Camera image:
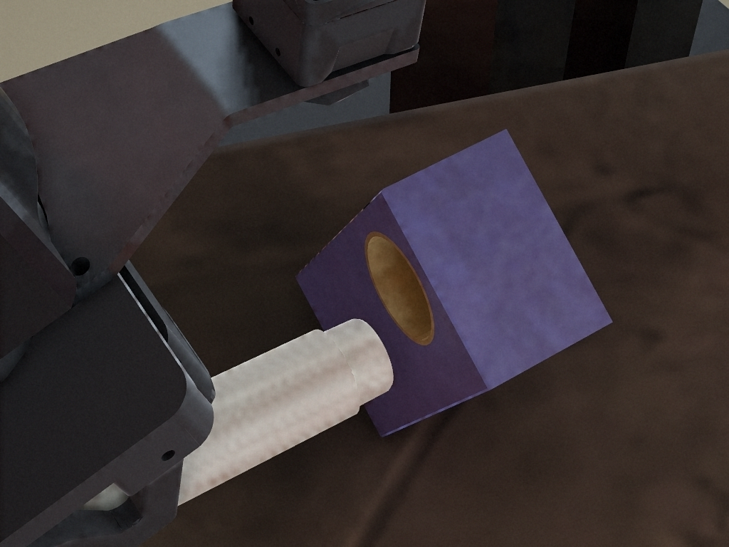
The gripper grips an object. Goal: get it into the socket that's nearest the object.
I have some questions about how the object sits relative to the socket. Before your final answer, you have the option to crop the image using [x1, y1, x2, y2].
[160, 110, 550, 500]
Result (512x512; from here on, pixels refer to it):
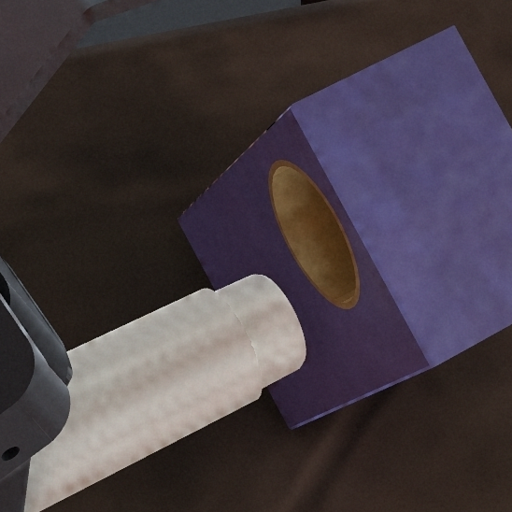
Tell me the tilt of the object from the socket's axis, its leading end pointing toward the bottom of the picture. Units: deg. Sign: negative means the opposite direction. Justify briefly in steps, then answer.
Leading end at [278, 320]
30 mm back along its center line: [135, 390]
If it were straight, that would be at [135, 395]
The difference has a component of 5.0 px toward the top of the picture
At about 5.71 px/mm, that's 5.0 / 5.71 = 0.9 mm
Its tail end leans asin(0.9 / 30) = 2° that way, so its leading end points toward the bottom of the picture
Answer: 2
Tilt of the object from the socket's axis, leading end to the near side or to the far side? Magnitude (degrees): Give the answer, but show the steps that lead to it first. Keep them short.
Leading end at [278, 320]
30 mm back along its center line: [135, 390]
If it were straight, that would be at [135, 395]
The difference has a component of 1.6 px to the near side
At about 1.38 px/mm, that's 1.6 / 1.38 = 1.2 mm
Its tail end leans asin(1.2 / 30) = 2° that way, so its leading end points to the far side
Answer: Far side, 2 deg
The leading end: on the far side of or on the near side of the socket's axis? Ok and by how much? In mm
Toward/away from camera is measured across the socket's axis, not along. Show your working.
Leading end at [278, 320], socket at [313, 234]
Gap along the axis ≈ 15.7 mm
Pushed straight in, it lands at [350, 282]
Its miss has a component of 11.4 px to the near side
Scale that way ≈ 1.9 px/mm
Offset = 11.4 / 1.9 = 6.0 mm
Answer: Near side, 6.0 mm
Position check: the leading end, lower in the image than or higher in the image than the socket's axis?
Lower
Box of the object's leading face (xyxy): [250, 271, 307, 367]
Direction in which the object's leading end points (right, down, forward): [0.84, -0.39, 0.37]
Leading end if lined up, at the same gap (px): [242, 271]
